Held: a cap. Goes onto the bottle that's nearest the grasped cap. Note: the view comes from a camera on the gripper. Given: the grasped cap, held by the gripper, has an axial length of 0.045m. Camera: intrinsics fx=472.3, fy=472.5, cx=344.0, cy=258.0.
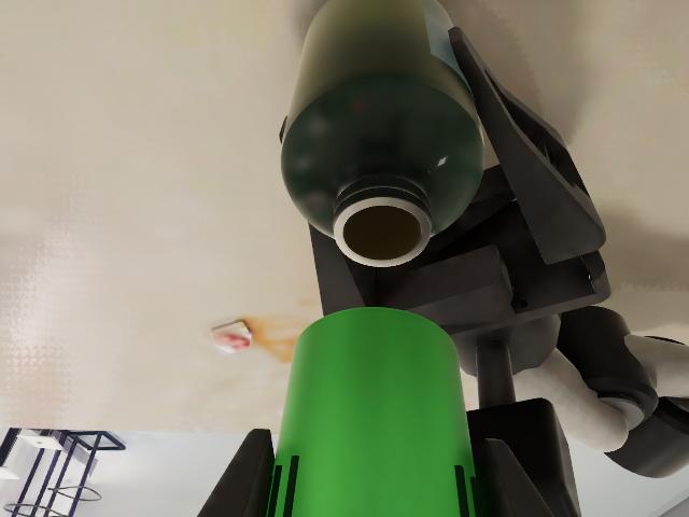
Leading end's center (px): (374, 360)
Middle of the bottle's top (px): (382, 236)
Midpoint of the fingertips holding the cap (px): (374, 450)
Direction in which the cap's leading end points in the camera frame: [0.06, -0.67, 0.74]
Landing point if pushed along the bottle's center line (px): (374, 253)
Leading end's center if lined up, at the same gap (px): (383, 345)
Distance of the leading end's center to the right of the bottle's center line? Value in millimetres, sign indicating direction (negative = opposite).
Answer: -2.0
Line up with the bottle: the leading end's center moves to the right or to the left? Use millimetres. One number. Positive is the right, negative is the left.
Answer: 2.0
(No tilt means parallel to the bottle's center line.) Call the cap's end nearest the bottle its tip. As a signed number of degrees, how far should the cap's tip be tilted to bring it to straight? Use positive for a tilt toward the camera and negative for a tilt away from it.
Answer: +6°
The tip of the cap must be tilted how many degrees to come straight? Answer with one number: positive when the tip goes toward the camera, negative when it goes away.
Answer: +6°
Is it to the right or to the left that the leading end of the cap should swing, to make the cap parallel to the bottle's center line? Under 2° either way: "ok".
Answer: ok
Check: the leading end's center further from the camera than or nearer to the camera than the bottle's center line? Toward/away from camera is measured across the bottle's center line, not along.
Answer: Further
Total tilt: 6°
